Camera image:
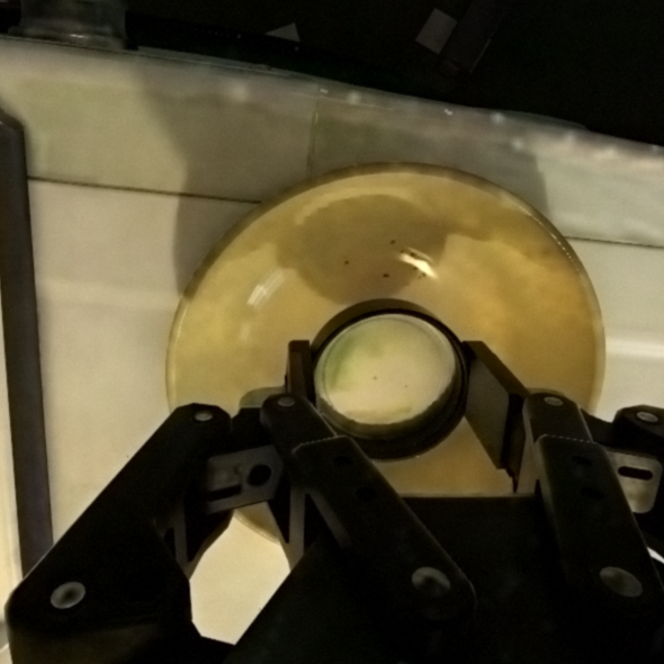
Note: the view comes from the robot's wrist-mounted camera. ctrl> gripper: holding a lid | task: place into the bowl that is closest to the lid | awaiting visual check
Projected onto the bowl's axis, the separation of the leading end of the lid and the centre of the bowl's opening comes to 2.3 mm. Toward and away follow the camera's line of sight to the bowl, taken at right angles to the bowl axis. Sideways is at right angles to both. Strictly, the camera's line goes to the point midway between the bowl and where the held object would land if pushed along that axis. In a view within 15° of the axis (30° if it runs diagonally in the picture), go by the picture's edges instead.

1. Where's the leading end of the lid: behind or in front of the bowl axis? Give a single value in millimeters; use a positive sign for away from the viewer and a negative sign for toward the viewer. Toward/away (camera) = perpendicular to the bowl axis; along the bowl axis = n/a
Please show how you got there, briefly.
Leading end at (381, 372), bowl at (385, 386)
Gap along the axis ≈ 2.3 mm
Pushed straight in, it lands at (380, 369)
Its miss has a component of 18.1 px toward the viewer
Scale that way ≈ 2.8 px/mm
Offset = 18.1 / 2.8 = 6.5 mm
=> -6.5
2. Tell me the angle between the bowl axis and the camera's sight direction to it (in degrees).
28°
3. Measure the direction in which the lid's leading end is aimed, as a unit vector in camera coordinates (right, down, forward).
[-0.03, -0.27, 0.96]
